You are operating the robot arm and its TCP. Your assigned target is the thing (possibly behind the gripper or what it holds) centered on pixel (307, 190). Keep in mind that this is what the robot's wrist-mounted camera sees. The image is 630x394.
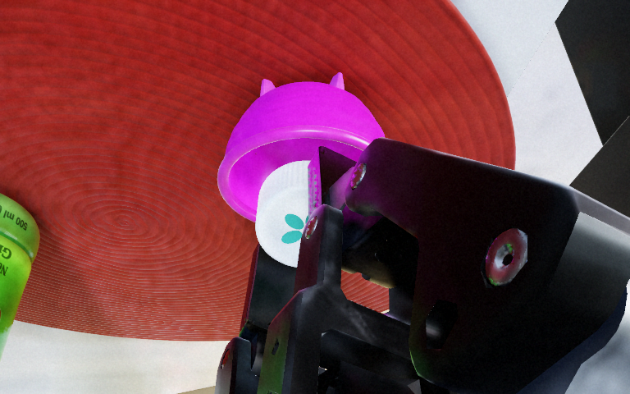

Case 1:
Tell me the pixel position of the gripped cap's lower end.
(306, 200)

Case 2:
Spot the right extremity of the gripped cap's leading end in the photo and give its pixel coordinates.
(353, 201)

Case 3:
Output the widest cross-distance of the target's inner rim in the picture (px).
163 px

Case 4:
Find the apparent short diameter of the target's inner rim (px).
90 px

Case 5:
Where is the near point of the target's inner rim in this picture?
(308, 138)

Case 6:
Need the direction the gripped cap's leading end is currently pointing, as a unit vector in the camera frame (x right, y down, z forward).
[-0.02, -0.54, 0.84]

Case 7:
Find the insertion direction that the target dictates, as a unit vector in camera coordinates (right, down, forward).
[0.00, -0.84, 0.55]

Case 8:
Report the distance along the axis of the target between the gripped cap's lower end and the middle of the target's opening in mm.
8 mm

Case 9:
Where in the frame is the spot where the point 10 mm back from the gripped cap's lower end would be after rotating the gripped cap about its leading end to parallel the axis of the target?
(305, 228)

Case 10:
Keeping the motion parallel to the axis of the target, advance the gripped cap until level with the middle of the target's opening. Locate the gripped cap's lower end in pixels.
(306, 179)

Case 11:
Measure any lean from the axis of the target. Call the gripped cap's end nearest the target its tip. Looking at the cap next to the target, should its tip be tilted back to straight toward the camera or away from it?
Its tip should be tilted back toward the camera.

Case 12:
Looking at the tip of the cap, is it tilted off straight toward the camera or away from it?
Away

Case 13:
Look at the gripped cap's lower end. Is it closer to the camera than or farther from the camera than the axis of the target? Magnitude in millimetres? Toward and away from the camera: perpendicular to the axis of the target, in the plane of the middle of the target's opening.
Closer, 6 mm
